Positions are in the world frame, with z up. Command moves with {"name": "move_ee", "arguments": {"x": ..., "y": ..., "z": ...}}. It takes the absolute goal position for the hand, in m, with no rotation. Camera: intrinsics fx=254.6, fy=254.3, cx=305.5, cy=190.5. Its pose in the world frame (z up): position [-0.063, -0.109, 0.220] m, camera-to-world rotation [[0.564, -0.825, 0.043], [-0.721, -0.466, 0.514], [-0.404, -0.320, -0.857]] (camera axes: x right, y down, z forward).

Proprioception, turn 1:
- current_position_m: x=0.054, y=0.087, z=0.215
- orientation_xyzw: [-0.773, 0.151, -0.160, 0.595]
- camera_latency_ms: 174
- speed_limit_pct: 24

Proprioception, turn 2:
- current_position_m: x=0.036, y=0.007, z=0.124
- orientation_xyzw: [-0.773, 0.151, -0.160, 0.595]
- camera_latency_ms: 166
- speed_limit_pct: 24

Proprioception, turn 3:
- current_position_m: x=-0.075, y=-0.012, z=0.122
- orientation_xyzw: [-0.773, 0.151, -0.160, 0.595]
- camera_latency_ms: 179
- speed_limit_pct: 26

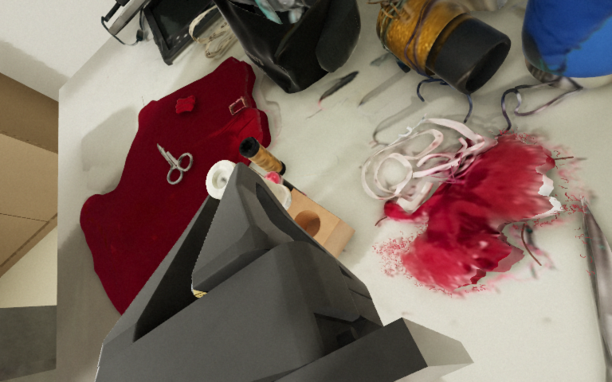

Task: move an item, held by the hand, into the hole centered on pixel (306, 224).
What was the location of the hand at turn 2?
x=0.036, y=0.007, z=0.124
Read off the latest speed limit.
26%
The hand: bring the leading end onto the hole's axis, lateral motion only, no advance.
{"name": "move_ee", "arguments": {"x": -0.080, "y": -0.023, "z": 0.122}}
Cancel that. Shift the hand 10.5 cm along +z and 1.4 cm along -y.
{"name": "move_ee", "arguments": {"x": -0.075, "y": -0.026, "z": 0.227}}
